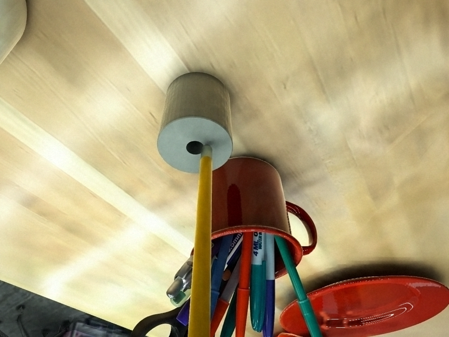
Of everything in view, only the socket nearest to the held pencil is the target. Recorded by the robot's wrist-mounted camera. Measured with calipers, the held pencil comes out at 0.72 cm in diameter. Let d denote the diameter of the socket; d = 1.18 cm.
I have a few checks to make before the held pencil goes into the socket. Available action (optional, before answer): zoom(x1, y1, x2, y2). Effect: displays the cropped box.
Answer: zoom(170, 110, 270, 210)
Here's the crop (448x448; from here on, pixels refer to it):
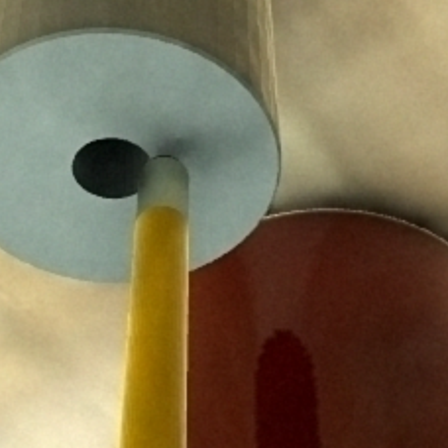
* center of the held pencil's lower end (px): (164, 171)
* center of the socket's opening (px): (112, 169)
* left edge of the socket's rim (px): (71, 167)
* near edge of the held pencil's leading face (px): (165, 152)
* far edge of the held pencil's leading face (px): (163, 190)
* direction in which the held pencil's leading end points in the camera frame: [-0.03, -0.56, 0.83]
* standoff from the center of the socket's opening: 3.3 mm
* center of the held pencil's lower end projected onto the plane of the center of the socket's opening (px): (164, 156)
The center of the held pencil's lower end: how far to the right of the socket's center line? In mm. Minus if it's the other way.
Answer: 7.4
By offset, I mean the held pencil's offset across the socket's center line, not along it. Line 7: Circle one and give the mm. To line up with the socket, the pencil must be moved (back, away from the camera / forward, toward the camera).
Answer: Back, away from the camera, 2.9 mm
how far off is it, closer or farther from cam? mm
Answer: closer, 2.9 mm
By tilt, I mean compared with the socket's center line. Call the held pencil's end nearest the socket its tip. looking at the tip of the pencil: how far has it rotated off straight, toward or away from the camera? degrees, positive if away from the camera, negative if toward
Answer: +11°
